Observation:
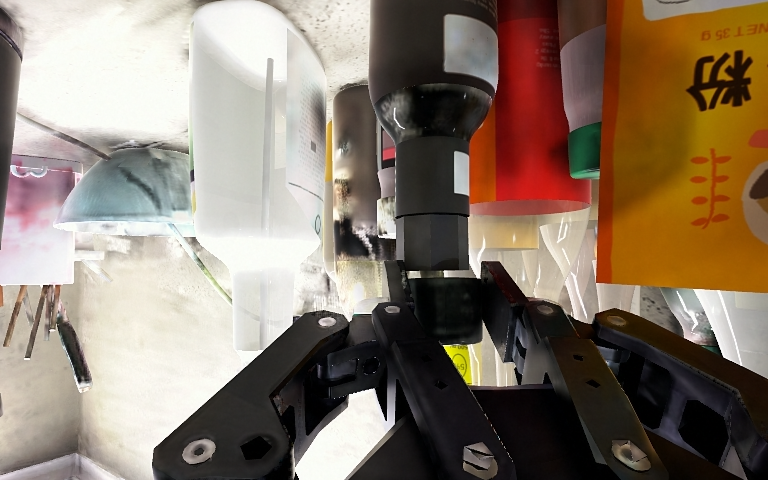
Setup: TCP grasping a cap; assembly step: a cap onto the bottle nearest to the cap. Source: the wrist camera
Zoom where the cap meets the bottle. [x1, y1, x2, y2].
[360, 260, 510, 410]
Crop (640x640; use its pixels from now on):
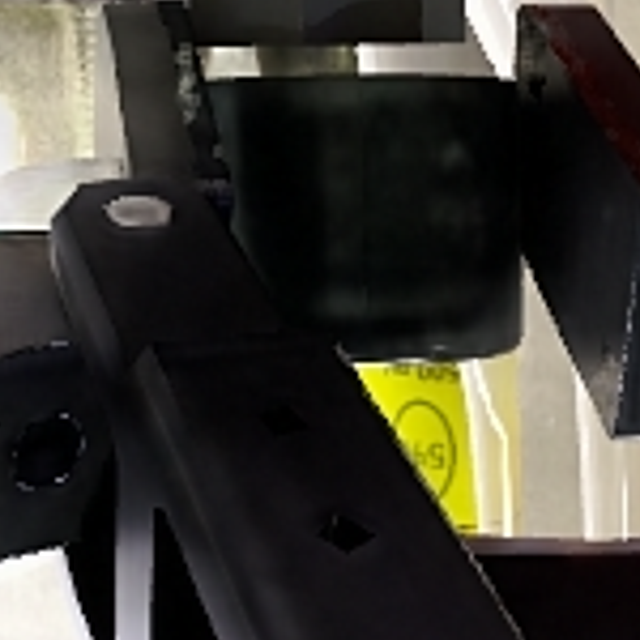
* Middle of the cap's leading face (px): [335, 81]
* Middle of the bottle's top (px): [308, 45]
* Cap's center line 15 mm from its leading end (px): [340, 245]
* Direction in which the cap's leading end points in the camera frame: [-0.01, -0.99, 0.13]
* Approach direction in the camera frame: [-0.01, -1.00, 0.07]
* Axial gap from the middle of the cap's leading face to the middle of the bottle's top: 3.4 mm
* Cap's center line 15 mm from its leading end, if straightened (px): [338, 245]
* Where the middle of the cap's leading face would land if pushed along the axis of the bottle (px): [334, 44]

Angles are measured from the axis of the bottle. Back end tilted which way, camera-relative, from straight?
Toward the camera.

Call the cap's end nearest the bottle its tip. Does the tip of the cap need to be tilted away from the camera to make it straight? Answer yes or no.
no
